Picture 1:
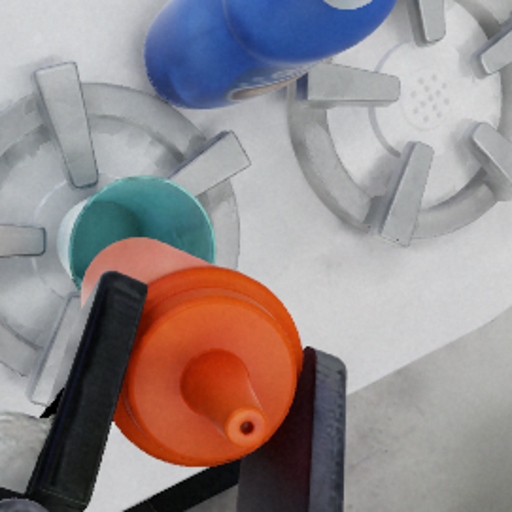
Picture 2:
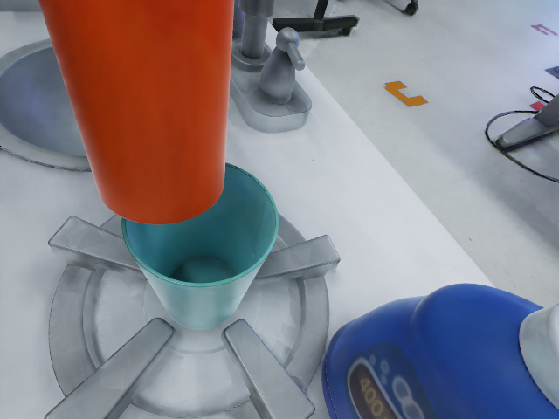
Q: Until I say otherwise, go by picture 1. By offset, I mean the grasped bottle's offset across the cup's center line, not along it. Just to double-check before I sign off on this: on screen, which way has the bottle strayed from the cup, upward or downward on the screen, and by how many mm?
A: Downward, 13 mm
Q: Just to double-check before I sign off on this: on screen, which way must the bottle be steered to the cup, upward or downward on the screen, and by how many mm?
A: Upward, 13 mm
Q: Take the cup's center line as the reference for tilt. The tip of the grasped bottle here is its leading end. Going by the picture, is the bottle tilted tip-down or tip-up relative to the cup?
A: tip-up
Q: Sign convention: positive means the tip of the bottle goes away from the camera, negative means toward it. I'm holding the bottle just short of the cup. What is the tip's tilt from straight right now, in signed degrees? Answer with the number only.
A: 7
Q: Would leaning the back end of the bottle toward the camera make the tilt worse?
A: Yes
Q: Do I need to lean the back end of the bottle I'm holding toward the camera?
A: No.
